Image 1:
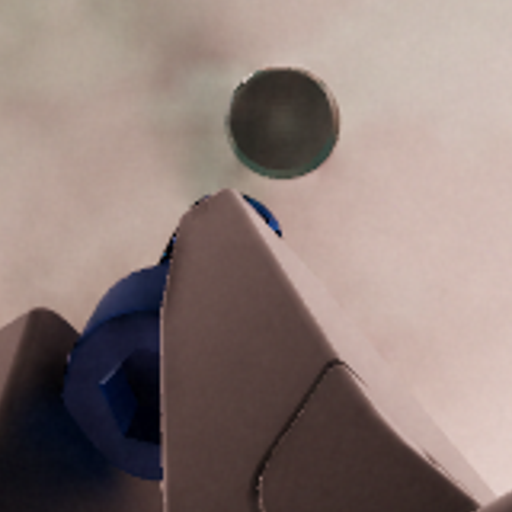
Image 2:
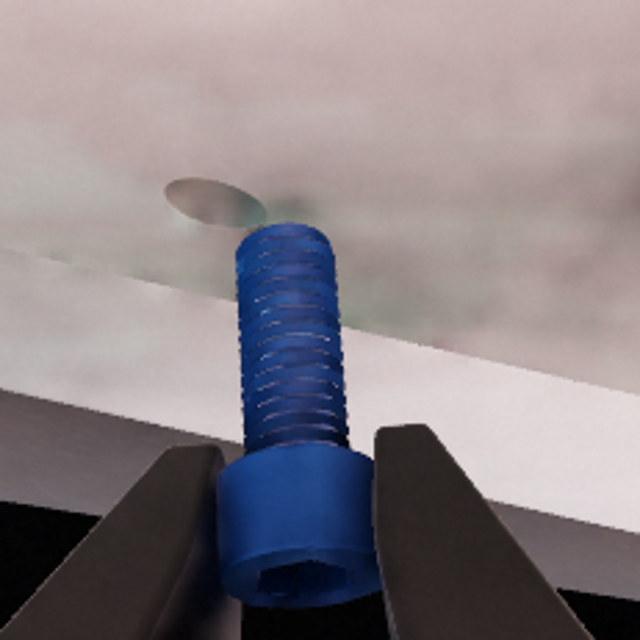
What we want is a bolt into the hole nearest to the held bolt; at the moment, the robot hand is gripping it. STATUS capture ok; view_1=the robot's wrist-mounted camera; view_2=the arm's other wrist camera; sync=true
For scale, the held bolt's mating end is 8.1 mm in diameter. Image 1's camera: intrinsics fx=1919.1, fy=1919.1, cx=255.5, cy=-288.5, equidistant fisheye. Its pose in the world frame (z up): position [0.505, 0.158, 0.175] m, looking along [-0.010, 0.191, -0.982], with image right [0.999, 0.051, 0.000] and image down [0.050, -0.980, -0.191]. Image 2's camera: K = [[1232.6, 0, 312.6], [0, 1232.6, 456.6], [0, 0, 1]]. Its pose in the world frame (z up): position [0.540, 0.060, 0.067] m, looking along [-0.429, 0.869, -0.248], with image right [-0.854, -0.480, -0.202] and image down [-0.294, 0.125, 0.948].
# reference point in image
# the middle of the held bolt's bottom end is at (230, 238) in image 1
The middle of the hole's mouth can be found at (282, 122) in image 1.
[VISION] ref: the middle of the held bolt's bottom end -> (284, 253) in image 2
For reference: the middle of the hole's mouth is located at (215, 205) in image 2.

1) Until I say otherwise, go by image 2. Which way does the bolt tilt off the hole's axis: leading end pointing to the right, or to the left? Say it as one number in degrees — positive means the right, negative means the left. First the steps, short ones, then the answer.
Leading end at (284, 253)
20 mm back along its center line: (299, 475)
If it were straight, that would be at (231, 487)
The difference has a component of 59.7 px to the right
At about 13.15 px/mm, that's 59.7 / 13.15 = 4.5 mm
Its tail end leans asin(4.5 / 20) = 13° that way, so its leading end points to the left
Final answer: -13

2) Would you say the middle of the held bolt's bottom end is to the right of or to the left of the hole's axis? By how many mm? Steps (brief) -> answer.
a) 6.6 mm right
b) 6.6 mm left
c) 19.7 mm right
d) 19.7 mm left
Leading end at (284, 253), hole at (215, 205)
Gap along the axis ≈ 5.8 mm
Pushed straight in, it lands at (299, 189)
Its miss has a component of 78.1 px to the right
Scale that way ≈ 11.78 px/mm
Offset = 78.1 / 11.78 = 6.6 mm
Final answer: a

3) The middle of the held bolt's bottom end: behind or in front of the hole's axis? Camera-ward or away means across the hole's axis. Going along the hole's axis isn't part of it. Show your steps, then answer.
Leading end at (284, 253), hole at (215, 205)
Gap along the axis ≈ 5.8 mm
Pushed straight in, it lands at (299, 189)
Its miss has a component of 36.9 px toward the viewer
Scale that way ≈ 5.11 px/mm
Offset = 36.9 / 5.11 = 7.2 mm
Final answer: in front

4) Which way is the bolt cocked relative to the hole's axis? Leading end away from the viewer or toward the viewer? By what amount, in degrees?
14° away
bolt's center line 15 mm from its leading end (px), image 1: (196, 316)
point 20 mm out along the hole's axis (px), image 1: (286, 128)
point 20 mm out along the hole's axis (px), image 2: (162, 419)
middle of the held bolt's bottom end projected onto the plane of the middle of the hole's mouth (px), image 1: (231, 232)
